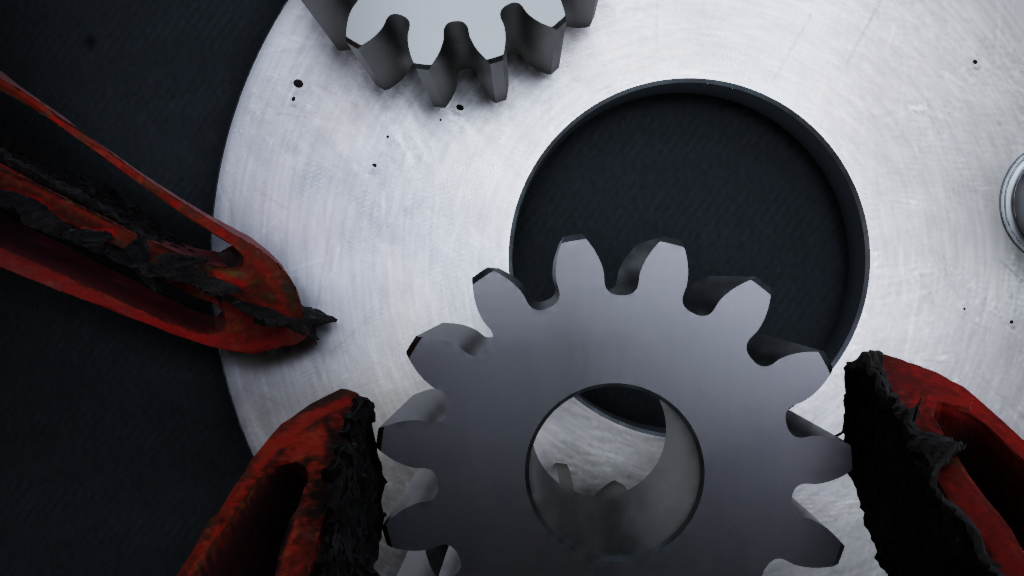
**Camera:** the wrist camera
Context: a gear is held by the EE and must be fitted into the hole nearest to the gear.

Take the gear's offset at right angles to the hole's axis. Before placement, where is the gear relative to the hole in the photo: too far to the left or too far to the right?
It's too far to the left.

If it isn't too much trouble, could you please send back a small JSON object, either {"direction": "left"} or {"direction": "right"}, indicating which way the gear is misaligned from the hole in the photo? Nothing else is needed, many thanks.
{"direction": "left"}

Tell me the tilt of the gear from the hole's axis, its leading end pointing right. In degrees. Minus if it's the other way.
1.1

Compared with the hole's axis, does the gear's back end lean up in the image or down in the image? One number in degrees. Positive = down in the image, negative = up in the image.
1.4

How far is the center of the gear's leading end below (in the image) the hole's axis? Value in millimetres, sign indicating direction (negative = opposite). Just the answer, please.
20

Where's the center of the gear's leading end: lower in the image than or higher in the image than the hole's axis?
lower

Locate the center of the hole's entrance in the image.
(688, 258)

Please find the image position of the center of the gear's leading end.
(598, 428)

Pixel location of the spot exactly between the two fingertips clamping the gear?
(606, 436)

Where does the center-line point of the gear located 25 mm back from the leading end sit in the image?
(614, 472)

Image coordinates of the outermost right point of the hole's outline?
(867, 258)

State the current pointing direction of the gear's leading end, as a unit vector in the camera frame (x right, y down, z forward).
[0.03, -0.02, 1.00]

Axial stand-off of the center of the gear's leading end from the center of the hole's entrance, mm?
Hard to tell when looking along the axis: about 24 to 39 mm. A look from the side would settle it.

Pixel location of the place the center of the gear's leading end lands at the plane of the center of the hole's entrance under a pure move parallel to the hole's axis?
(582, 401)
